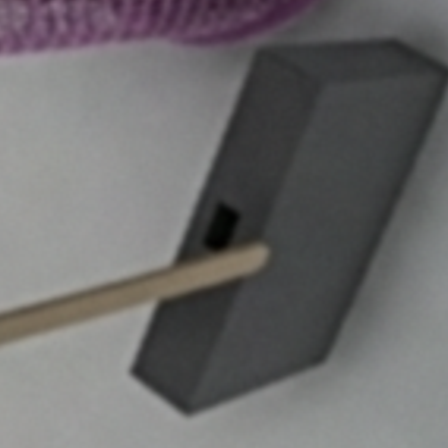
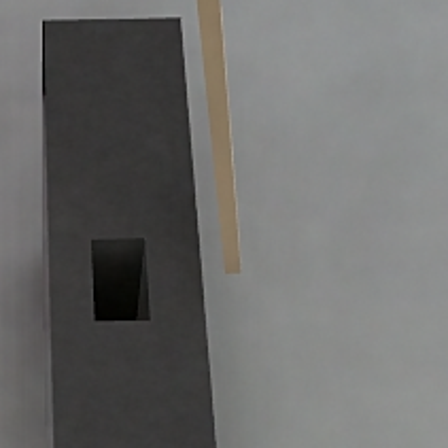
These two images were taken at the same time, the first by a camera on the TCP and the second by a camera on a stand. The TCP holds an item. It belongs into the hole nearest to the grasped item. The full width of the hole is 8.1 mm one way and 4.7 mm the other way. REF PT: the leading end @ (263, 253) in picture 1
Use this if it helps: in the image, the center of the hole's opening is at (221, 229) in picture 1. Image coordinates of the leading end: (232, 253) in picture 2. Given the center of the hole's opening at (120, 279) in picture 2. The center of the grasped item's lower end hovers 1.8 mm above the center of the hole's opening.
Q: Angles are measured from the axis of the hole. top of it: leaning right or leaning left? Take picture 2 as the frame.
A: left

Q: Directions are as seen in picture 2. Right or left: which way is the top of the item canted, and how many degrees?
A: Left, 6 degrees

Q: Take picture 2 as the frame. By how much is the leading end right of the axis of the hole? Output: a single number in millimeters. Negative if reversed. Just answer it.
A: 9.0

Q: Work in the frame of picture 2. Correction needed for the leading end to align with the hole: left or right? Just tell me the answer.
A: left

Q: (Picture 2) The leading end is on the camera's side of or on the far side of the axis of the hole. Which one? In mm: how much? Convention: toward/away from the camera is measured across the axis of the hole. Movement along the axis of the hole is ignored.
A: far side, 3.0 mm

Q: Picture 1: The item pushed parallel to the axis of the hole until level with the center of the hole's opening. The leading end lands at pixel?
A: (270, 252)

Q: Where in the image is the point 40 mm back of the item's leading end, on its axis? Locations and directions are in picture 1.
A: (52, 315)

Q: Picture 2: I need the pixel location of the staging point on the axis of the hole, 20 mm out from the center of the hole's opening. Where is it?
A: (131, 146)

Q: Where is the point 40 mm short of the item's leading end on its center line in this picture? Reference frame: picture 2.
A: (211, 22)

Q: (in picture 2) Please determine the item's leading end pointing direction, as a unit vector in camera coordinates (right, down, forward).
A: [0.17, 0.39, 0.90]

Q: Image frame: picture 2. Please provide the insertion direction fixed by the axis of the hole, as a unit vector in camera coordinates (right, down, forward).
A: [0.03, 0.54, 0.84]

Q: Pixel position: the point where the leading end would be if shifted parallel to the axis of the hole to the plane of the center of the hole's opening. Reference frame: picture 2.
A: (230, 264)

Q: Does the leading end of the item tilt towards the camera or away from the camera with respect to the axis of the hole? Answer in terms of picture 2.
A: away

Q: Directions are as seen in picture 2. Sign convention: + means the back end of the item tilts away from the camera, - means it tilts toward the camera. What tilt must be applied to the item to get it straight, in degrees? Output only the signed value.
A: +11

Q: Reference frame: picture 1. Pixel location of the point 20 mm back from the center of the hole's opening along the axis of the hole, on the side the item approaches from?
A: (141, 247)

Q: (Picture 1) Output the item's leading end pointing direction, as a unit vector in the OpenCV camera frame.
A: [0.76, -0.11, 0.64]

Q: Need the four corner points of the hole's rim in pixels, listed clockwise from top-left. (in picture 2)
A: (91, 239), (145, 238), (150, 320), (94, 321)

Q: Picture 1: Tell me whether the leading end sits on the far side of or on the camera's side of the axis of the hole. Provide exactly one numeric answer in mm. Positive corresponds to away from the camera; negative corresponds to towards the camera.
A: -7.9

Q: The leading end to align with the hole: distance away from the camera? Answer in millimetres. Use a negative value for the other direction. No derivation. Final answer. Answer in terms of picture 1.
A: 7.9
